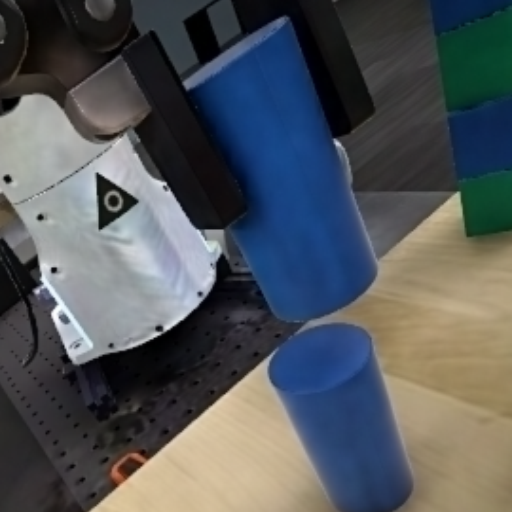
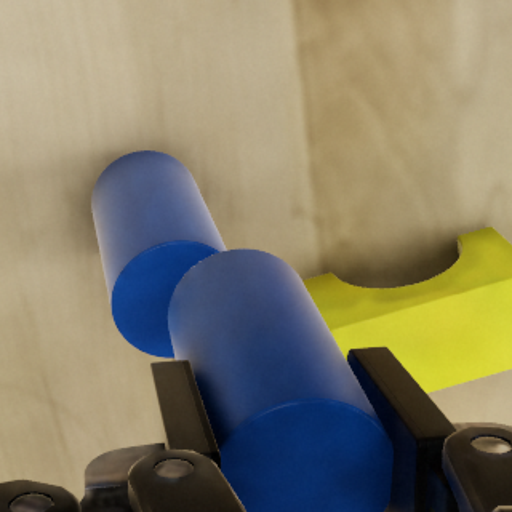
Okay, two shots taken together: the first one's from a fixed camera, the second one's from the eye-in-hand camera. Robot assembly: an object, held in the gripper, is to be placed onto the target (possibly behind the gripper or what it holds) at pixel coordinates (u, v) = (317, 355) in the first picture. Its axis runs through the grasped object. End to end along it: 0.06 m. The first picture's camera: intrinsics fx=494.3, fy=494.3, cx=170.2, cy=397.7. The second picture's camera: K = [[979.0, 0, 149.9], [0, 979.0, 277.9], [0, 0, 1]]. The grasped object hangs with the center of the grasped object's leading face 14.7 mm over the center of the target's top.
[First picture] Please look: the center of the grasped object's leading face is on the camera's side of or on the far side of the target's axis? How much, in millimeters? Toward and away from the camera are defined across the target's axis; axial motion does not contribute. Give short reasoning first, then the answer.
The first picture: leading end at (322, 287), target at (317, 355)
The second picture: leading end at (238, 313), target at (177, 302)
Let g be the gap along the axis, d the offset away from the first picture's camera, and s the offset to the right in the first picture
s ≈ 7.6 mm
In the first picture it looks 16.6 mm out along the axis: 0.8 g + 0.6 d - 0.02 s = 16.6
In the second picture it looks 6.0 mm out along the axis: 0.49 g - 0.66 d + 0.57 s = 6.0
Solving: g = 14.7 mm, d = 8.4 mm
Final answer: Far side, 8.4 mm
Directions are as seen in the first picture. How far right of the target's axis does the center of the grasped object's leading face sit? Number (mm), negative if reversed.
7.6
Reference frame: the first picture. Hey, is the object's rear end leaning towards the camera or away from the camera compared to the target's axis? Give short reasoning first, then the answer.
If it were straight, the object would be seen about 60° from end-on
It's seen about 61° from end-on
Its rear end leans 61 - 60 = 1° away from the camera, so its leading end points towards the camera
Final answer: Away
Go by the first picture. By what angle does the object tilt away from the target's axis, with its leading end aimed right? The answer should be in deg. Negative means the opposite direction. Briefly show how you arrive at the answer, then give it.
Leading end at (322, 287)
50 mm back along its center line: (242, 104)
If it were straight, that would be at (255, 98)
The difference has a component of 15.4 px left
At about 4.93 px/mm, that's 15.4 / 4.93 = 3.1 mm
Its rear end leans asin(3.1 / 50) = 4° that way, so its leading end points right
Final answer: 4
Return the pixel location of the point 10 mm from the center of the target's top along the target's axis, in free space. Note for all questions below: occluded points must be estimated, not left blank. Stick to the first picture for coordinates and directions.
(306, 327)
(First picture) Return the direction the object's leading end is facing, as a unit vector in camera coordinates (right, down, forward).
[0.51, 0.69, 0.51]
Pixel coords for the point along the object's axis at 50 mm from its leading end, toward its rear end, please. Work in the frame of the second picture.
(289, 448)
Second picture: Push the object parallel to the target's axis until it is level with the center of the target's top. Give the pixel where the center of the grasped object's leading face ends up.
(224, 281)
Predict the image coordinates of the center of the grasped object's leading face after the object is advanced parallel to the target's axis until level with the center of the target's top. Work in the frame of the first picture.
(337, 329)
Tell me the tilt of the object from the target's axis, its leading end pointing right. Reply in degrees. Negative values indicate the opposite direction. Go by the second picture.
1
